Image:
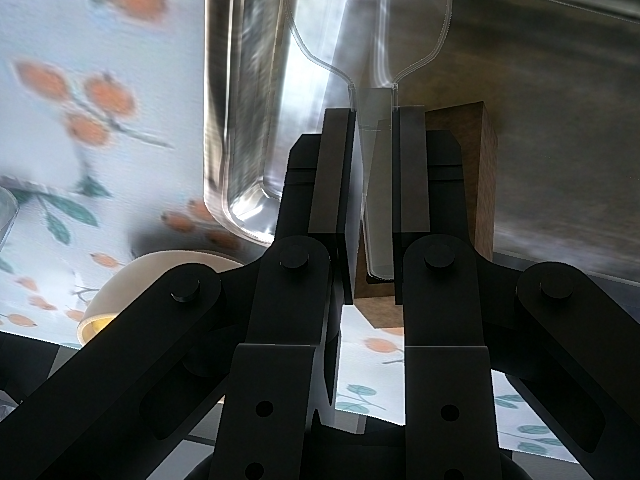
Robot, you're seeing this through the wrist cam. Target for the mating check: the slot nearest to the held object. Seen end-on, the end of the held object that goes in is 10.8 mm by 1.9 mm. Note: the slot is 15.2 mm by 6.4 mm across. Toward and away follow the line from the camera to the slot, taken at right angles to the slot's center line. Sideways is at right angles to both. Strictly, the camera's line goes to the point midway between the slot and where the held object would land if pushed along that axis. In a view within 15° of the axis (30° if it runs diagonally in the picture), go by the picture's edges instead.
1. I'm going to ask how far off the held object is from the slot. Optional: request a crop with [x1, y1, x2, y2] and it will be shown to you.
[290, 190, 440, 340]
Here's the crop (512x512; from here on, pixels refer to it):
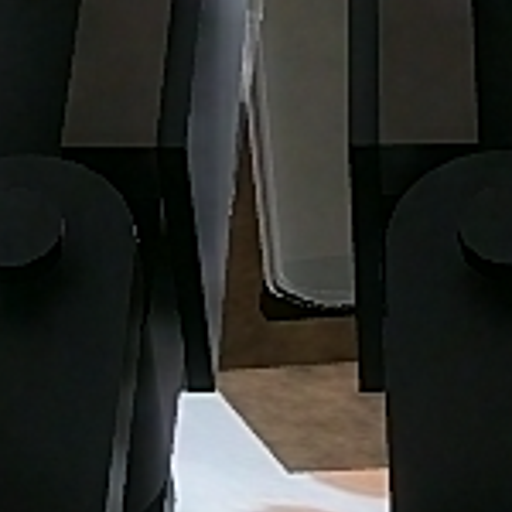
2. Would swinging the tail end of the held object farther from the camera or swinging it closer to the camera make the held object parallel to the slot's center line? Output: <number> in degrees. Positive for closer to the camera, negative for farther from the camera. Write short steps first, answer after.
Leading end at x=330, y=303
30 mm back along its center line: x=318, y=128
If it were straight, that would be at x=194, y=120
The difference has a component of 65.8 px closer to the camera
At about 9.62 px/mm, that's 65.8 / 9.62 = 6.8 mm
Its tail end leans asin(6.8 / 30) = 13° that way, so its leading end points farther from the camera
Answer: -13
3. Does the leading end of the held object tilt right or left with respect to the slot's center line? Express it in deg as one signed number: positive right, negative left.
-14
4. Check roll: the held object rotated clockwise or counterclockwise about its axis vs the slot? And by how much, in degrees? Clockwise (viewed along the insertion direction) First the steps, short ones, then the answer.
Across its leading end, its midline runs from x=286, y=302 to x=374, y=305
Matched to the slot, that would run from x=286, y=299 to x=374, y=307
So it's rolled about 3° counterclockwise
Answer: Counterclockwise, 3 degrees
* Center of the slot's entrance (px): x=339, y=285
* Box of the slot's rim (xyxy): [256, 247, 423, 322]
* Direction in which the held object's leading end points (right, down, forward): [0.11, 0.50, 0.86]
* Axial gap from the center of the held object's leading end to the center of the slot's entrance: 2.7 mm
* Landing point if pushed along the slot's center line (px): x=341, y=318
